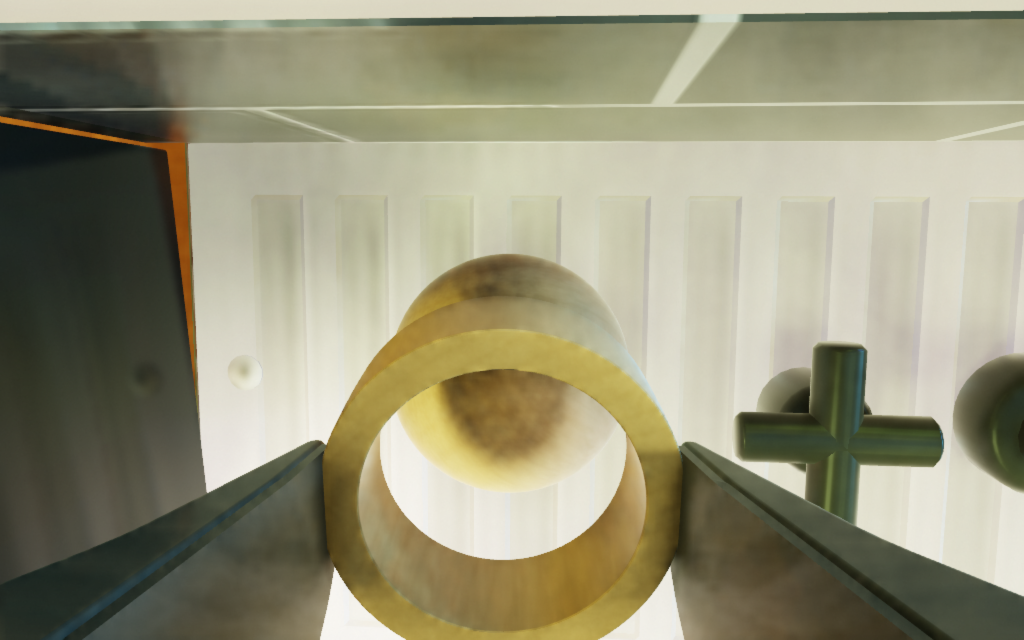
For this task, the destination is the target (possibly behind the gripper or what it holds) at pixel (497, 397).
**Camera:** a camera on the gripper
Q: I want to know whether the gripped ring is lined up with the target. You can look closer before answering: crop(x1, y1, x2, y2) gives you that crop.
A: crop(290, 160, 770, 640)
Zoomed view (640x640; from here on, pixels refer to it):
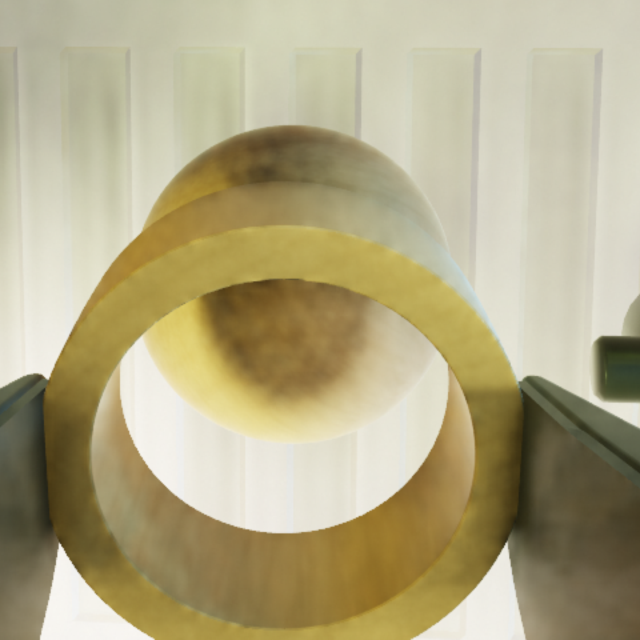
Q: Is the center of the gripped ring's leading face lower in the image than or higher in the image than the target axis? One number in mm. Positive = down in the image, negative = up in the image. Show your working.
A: Leading end at (284, 386), target at (276, 316)
Gap along the axis ≈ 14.2 mm
Pushed straight on, it lands at (296, 350)
Its miss has a component of 32.9 px down in the image
Scale that way ≈ 8.86 px/mm
Offset = 32.9 / 8.86 = 3.7 mm
=> 3.7
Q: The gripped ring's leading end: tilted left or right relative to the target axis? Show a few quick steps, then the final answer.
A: Leading end at (284, 386)
10 mm back along its center line: (283, 433)
If it were straight, that would be at (273, 418)
The difference has a component of 10.1 px right
At about 11.3 px/mm, that's 10.1 / 11.3 = 0.9 mm
Its rear end leans asin(0.9 / 10) = 5° that way, so its leading end points left
=> Left
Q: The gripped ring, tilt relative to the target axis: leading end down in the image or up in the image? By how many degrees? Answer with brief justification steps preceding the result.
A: Leading end at (284, 386)
10 mm back along its center line: (283, 433)
If it were straight, that would be at (273, 418)
The difference has a component of 14.7 px down in the image
At about 10.99 px/mm, that's 14.7 / 10.99 = 1.3 mm
Its rear end leans asin(1.3 / 10) = 7° that way, so its leading end points up in the image
=> Up, 7°
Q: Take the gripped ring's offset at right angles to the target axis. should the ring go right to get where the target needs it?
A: no
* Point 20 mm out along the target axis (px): (253, 364)
